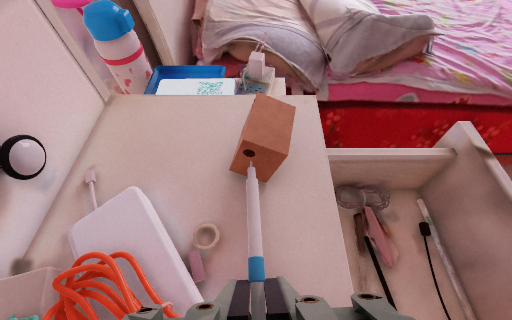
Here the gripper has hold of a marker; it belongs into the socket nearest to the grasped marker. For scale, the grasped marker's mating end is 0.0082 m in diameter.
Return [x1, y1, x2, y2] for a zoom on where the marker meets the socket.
[190, 120, 290, 220]
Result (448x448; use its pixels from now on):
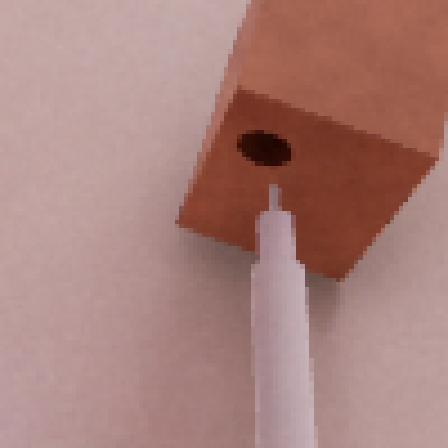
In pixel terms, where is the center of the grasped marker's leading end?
[273, 185]
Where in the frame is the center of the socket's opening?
[265, 149]
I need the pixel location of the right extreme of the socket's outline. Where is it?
[293, 156]
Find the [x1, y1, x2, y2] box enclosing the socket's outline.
[237, 131, 292, 166]
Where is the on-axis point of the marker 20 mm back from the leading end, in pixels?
[278, 294]
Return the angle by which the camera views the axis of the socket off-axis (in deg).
54.8
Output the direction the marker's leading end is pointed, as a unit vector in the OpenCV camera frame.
[-0.05, -0.83, 0.55]
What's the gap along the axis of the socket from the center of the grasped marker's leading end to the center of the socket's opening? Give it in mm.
9 mm
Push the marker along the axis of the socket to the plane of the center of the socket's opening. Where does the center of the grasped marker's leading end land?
[285, 140]
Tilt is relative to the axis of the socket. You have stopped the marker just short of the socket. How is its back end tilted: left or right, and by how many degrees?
Right, 14.8°
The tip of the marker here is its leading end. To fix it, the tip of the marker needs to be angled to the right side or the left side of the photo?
It needs to be angled to the right side.
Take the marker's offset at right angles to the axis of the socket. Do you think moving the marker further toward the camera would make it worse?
Yes
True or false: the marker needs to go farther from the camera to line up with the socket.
True
